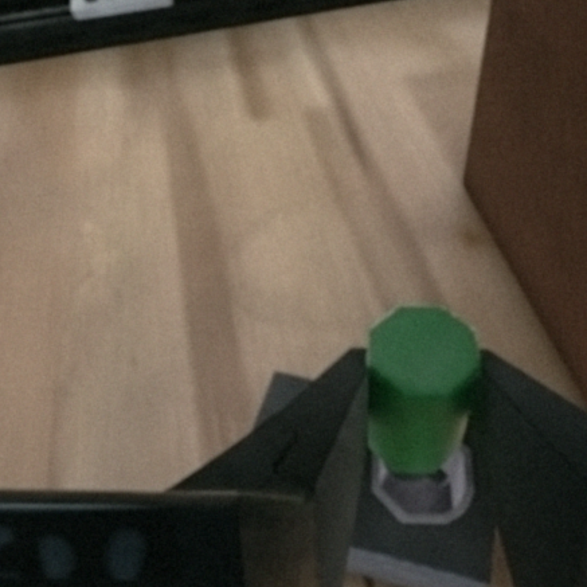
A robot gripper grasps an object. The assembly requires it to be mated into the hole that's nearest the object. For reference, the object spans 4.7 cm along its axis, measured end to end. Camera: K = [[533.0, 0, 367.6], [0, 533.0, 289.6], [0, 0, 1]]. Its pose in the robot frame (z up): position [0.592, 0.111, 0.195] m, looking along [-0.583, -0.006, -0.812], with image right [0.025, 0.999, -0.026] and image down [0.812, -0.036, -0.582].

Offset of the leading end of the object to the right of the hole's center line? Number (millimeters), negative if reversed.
-3.5

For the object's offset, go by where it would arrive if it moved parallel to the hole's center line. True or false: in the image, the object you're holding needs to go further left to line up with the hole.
False

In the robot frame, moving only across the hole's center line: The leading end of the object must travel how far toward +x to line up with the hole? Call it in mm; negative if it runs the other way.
2.2

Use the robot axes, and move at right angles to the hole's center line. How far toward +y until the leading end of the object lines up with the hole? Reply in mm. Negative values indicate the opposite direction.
3.0

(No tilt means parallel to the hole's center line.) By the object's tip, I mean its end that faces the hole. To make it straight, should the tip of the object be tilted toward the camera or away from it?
The tip should be tilted 6° away from the camera.

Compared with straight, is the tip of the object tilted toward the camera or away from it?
The tip is tilted 6° toward the camera.

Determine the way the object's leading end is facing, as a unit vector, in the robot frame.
[0.10, -0.02, -0.99]

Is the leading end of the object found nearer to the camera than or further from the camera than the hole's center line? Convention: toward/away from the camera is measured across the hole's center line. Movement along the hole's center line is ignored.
further

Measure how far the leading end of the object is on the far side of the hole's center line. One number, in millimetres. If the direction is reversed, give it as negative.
1.4

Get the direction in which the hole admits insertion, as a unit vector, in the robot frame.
[0.00, 0.00, -1.00]

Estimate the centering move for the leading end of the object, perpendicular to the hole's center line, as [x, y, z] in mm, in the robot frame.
[2.2, 3.0, 0.0]

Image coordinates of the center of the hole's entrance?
[421, 469]

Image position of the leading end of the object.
[409, 457]

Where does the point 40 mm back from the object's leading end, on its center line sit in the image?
[420, 366]

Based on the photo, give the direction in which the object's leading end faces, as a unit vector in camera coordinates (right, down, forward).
[0.00, 0.66, 0.75]

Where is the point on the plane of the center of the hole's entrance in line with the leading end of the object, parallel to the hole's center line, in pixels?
[409, 461]

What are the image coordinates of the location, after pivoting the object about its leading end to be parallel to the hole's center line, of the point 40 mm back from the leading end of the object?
[417, 386]

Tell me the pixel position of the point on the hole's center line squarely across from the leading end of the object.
[422, 465]
